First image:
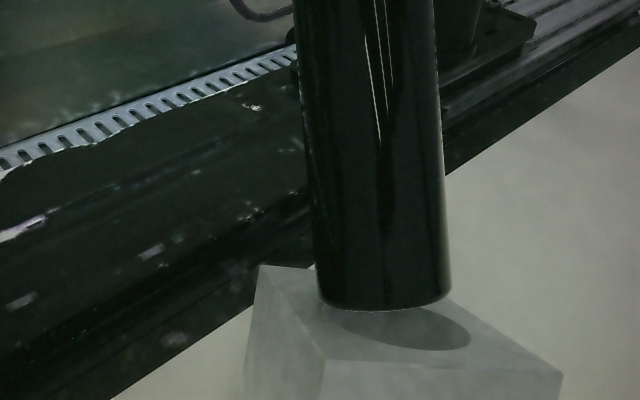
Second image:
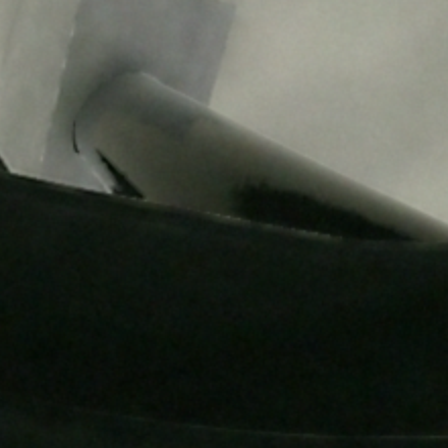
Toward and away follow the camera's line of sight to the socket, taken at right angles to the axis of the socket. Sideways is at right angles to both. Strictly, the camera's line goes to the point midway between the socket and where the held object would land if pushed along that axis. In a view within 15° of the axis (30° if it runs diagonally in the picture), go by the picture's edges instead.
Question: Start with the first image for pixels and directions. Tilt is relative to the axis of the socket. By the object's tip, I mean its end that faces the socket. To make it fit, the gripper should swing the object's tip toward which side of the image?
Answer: Left
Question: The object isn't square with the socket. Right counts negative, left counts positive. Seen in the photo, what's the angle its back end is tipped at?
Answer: 14.5°
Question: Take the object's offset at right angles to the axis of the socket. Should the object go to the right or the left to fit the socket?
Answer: It should go to the right.
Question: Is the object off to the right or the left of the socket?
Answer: It's off to the left.
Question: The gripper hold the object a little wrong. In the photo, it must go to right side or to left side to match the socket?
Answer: Right side
